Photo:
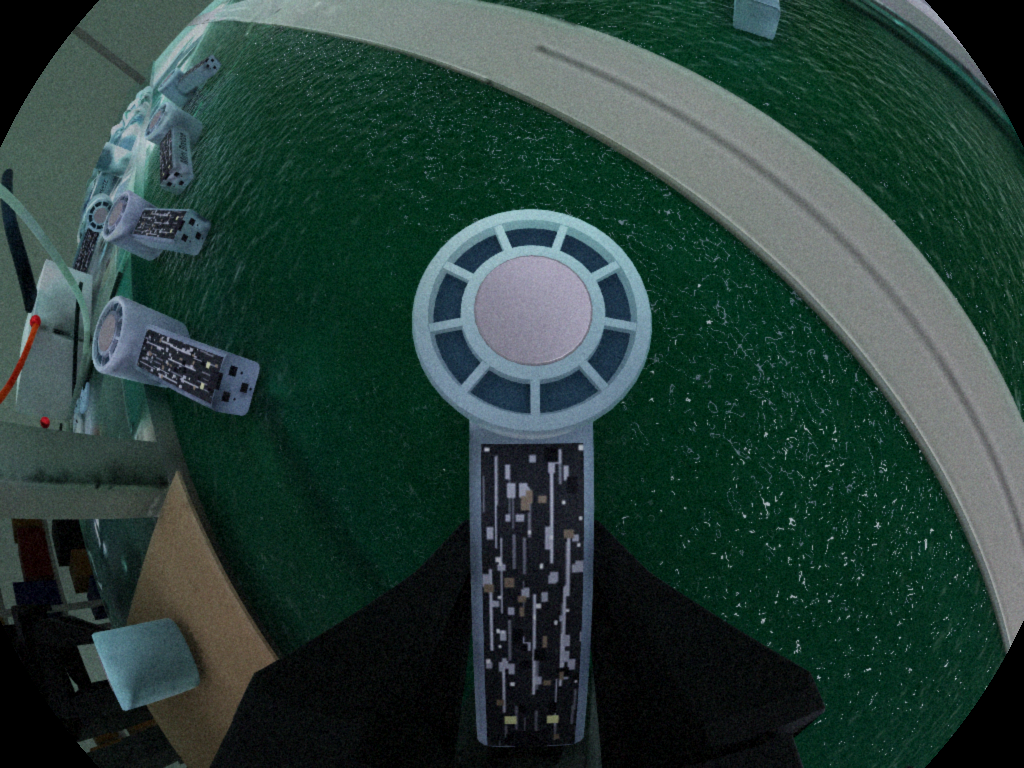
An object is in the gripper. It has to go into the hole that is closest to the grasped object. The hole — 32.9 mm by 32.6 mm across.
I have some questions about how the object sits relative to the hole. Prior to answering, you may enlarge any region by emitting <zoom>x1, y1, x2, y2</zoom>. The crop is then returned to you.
<zoom>340, 310, 790, 760</zoom>
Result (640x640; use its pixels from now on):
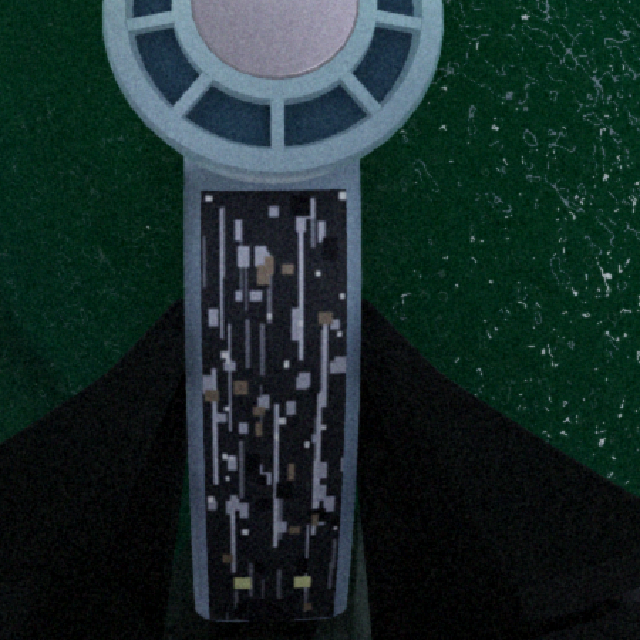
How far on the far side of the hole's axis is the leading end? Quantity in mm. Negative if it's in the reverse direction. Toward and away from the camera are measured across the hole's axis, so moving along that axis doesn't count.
+0.7
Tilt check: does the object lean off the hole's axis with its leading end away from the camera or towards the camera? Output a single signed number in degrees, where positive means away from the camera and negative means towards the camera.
+4
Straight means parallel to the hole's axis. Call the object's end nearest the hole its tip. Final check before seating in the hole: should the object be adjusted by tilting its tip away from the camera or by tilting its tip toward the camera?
It should be adjusted by tilting its tip 4° toward the camera.
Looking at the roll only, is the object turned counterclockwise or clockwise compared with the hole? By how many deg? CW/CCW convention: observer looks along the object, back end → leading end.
counterclockwise, 11°
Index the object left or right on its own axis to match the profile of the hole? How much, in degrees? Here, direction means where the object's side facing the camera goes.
left, 11°
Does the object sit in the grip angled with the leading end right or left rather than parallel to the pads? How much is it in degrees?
right, 1°
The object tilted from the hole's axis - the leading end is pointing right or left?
left
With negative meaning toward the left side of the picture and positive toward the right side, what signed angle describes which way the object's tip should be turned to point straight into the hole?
+12°
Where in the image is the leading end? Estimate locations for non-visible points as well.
x=269, y=580
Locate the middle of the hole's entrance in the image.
x=247, y=610
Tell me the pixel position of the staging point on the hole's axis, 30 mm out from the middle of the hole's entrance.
x=216, y=509
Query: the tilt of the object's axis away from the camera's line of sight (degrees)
51°
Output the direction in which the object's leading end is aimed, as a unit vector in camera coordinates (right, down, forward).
[0.01, 0.98, -0.18]
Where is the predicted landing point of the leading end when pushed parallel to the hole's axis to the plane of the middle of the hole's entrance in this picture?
x=276, y=601
